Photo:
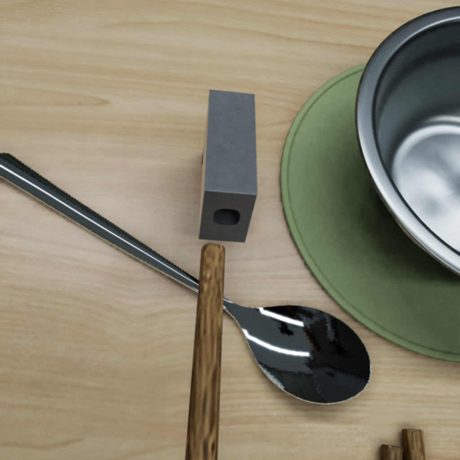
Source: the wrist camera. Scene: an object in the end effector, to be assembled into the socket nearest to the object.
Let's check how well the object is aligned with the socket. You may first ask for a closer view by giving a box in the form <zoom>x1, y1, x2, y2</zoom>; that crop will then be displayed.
<zoom>80, 110, 330, 360</zoom>
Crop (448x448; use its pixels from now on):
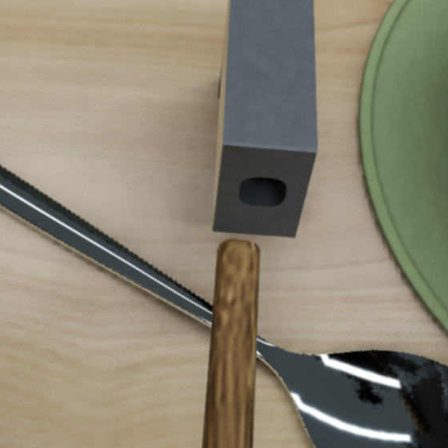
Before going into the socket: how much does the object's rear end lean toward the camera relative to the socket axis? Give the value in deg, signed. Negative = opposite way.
13.8
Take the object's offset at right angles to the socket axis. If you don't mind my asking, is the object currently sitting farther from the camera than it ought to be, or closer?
closer
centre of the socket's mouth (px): (262, 192)
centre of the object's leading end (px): (238, 252)
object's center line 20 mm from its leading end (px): (233, 341)
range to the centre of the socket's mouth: 18.0 cm
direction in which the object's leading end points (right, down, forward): [0.01, -0.65, 0.76]
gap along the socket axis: 24 mm
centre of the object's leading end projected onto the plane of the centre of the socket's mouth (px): (242, 144)
